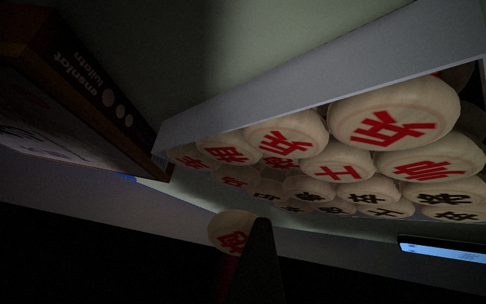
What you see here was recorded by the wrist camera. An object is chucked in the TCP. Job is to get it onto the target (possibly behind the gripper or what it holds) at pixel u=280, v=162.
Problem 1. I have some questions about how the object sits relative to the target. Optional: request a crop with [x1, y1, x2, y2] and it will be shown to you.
[190, 100, 360, 270]
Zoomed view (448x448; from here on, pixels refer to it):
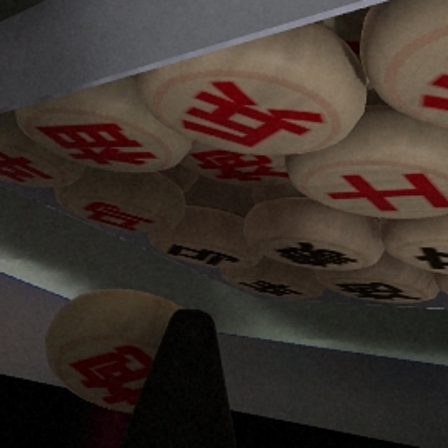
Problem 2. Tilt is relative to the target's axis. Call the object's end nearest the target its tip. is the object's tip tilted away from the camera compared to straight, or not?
yes
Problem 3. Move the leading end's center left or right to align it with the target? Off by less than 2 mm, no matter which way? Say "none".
right
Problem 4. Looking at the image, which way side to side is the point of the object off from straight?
Left
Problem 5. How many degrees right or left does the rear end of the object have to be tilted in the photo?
2° left.
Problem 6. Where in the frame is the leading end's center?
[134, 332]
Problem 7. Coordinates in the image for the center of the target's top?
[237, 165]
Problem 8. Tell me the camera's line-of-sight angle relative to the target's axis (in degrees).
69 deg
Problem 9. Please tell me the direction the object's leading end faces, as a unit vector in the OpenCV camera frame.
[0.17, -0.63, 0.76]
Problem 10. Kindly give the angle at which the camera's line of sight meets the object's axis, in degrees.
58 deg
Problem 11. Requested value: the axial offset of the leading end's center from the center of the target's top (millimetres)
31 mm
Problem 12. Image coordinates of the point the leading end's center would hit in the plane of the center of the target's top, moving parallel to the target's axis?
[169, 156]
